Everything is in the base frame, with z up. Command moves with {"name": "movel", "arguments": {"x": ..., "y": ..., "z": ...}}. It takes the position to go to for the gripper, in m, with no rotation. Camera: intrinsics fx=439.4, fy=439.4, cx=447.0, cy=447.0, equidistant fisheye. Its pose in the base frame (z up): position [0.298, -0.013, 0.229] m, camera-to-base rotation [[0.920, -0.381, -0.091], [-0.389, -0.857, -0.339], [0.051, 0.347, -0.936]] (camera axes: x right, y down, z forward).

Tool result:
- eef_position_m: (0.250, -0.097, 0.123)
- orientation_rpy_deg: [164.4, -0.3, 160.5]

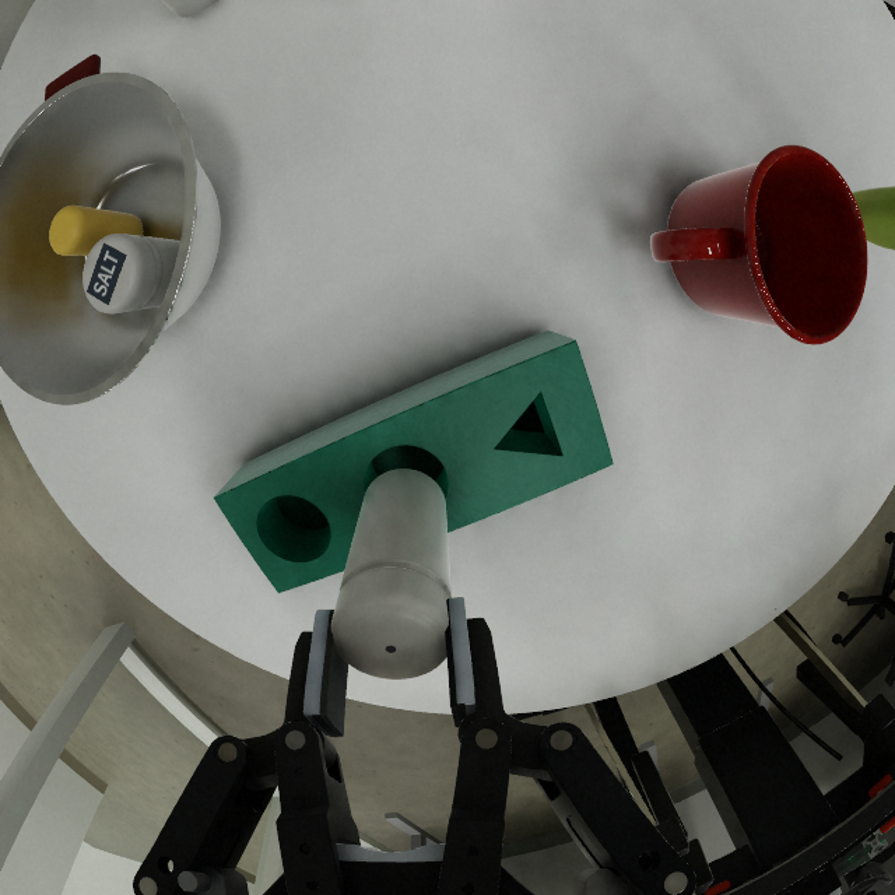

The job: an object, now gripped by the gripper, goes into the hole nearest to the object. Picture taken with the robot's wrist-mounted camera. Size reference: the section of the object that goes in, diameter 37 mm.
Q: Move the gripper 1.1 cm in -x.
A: {"name": "movel", "arguments": {"x": 0.239, "y": -0.097, "z": 0.123}}
